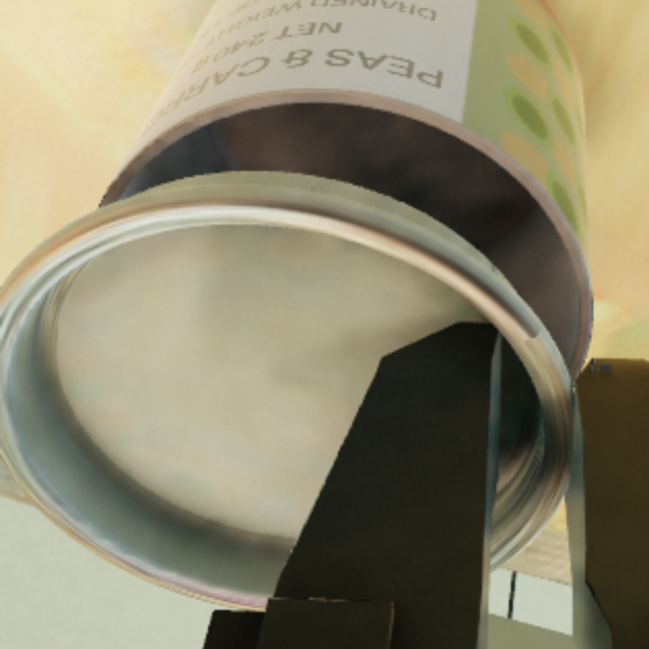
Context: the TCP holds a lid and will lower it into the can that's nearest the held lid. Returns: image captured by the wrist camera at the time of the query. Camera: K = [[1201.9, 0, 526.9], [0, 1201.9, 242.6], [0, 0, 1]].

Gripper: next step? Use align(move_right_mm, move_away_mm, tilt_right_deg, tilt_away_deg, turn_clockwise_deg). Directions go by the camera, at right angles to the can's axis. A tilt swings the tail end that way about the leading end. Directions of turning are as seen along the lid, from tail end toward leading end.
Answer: align(3.5, 0.0, -1, -3, 0)

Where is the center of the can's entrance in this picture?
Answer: (340, 316)

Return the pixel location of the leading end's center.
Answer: (294, 379)

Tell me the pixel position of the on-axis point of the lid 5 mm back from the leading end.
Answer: (286, 410)

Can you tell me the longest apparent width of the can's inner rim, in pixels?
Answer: 485 px

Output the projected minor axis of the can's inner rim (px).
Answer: 375 px

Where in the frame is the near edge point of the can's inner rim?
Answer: (393, 112)

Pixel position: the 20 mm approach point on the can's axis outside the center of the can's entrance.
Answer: (314, 427)

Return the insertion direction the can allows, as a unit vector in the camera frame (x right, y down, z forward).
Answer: [0.02, -0.57, 0.82]

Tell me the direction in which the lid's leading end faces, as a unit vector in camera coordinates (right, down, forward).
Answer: [0.02, -0.61, 0.79]

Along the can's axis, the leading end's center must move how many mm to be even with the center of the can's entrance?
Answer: 13 mm

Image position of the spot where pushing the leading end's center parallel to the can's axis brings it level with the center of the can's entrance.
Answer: (312, 310)

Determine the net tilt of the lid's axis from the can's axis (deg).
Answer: 3.1 degrees
